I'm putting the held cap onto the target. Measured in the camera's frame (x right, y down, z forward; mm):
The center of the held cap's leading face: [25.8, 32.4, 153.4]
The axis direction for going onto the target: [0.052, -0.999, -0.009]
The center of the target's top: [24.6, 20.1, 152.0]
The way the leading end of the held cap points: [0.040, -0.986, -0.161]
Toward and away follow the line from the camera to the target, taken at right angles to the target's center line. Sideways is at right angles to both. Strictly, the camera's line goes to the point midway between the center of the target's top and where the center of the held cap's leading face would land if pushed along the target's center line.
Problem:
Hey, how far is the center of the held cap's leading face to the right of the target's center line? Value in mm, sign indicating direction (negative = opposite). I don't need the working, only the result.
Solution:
2

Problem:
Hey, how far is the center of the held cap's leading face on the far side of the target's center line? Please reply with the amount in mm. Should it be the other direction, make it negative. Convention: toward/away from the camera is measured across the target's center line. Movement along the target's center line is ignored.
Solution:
2

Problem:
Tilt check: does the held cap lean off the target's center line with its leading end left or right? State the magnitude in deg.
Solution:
right, 0.8 degrees

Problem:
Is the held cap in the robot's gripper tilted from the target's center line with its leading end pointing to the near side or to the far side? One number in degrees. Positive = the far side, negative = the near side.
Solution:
-8.7
